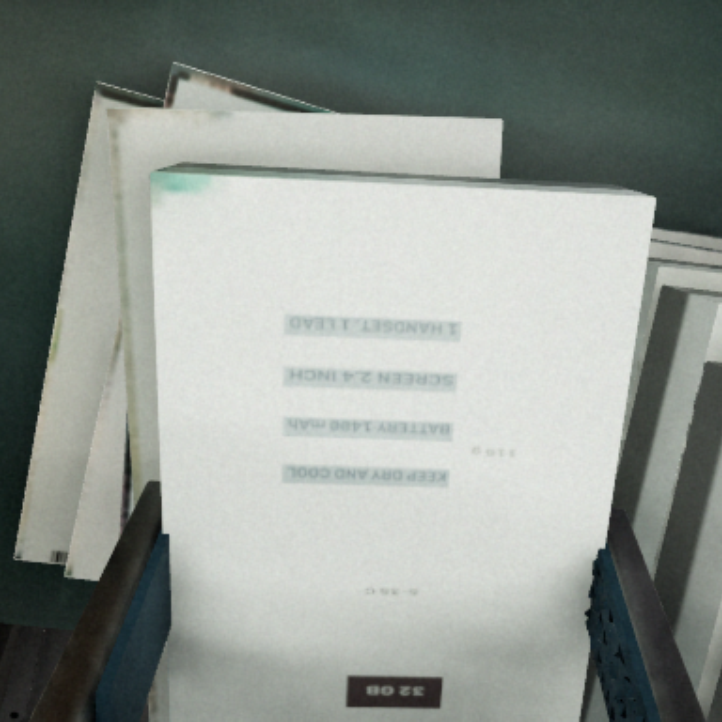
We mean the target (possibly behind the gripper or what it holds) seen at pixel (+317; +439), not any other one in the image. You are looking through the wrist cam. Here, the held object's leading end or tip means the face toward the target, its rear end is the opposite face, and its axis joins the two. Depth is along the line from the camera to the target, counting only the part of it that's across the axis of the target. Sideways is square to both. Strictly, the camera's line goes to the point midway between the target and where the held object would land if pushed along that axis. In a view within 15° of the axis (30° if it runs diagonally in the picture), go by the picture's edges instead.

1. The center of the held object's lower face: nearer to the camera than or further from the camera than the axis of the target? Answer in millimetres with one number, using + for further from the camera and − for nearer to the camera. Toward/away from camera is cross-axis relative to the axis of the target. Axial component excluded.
15.3

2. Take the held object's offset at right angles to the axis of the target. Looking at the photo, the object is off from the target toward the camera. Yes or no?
No

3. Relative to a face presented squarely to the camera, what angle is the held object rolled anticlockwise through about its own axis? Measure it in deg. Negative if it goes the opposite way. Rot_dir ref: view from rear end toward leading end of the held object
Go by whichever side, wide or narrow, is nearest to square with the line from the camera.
-5

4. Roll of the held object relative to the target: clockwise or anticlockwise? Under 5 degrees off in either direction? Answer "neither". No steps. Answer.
neither

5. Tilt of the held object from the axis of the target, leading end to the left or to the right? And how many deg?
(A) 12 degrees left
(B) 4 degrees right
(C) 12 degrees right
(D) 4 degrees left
C

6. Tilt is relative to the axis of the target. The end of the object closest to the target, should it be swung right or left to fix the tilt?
It should be swung left.

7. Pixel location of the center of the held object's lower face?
x=382, y=515

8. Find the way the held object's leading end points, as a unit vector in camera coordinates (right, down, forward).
[-0.04, -0.30, 0.95]

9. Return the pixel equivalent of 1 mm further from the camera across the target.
3.8

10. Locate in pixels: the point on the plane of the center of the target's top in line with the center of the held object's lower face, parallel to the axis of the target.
x=363, y=479
